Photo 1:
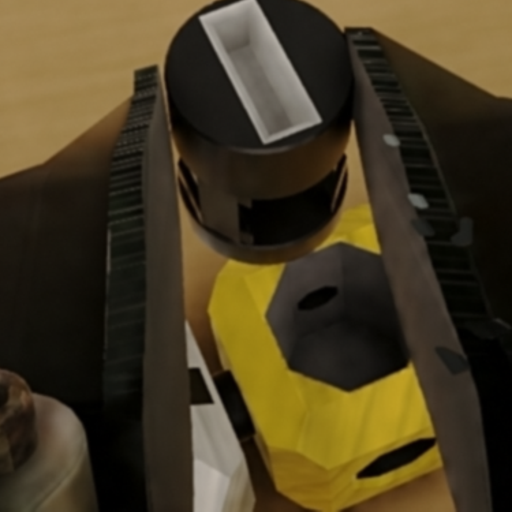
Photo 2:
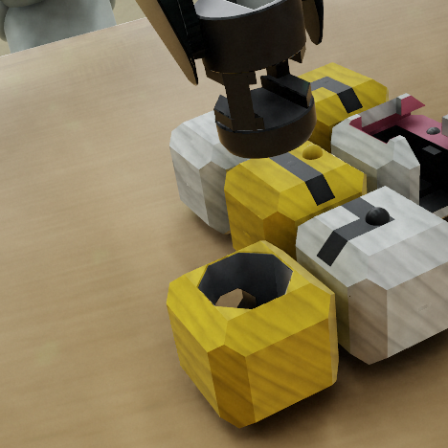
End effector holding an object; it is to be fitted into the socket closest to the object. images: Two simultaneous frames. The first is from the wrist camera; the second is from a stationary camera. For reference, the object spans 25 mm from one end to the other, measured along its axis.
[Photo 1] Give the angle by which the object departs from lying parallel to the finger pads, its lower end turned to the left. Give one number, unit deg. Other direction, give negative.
2
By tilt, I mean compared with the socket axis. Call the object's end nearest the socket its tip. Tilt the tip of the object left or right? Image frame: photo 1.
Right
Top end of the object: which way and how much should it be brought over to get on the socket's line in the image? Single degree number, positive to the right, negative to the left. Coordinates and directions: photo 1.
-3°
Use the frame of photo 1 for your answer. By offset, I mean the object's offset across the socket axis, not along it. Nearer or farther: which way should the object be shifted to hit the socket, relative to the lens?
Nearer
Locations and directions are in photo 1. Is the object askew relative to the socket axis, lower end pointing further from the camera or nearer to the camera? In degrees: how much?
0°
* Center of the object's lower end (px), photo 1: (262, 197)
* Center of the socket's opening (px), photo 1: (344, 312)
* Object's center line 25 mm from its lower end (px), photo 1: (258, 69)
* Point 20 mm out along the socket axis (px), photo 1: (340, 240)
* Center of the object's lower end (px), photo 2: (268, 137)
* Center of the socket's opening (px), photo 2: (244, 278)
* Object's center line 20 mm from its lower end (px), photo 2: (249, 28)
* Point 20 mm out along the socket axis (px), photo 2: (232, 194)
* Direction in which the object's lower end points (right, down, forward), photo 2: [0.27, 0.78, 0.57]
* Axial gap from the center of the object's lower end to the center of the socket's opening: 30.4 mm
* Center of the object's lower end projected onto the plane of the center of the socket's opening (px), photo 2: (283, 272)
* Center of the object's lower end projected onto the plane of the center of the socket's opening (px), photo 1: (280, 312)
